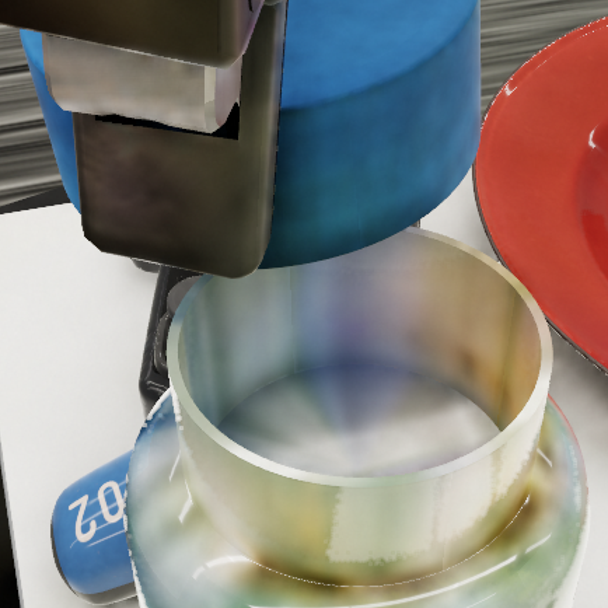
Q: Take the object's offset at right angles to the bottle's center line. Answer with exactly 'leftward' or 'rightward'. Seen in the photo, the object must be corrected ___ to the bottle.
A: rightward

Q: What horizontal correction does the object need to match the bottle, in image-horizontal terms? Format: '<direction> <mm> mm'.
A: right 11.8 mm

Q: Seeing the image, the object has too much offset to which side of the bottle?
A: The left

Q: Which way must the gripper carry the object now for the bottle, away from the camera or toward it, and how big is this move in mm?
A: Toward the camera, 27.4 mm.

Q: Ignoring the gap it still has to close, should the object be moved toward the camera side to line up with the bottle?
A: Yes

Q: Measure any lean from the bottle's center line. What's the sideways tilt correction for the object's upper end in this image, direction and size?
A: Right, 5°

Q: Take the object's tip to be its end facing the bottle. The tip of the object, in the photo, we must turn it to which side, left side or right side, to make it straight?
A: left
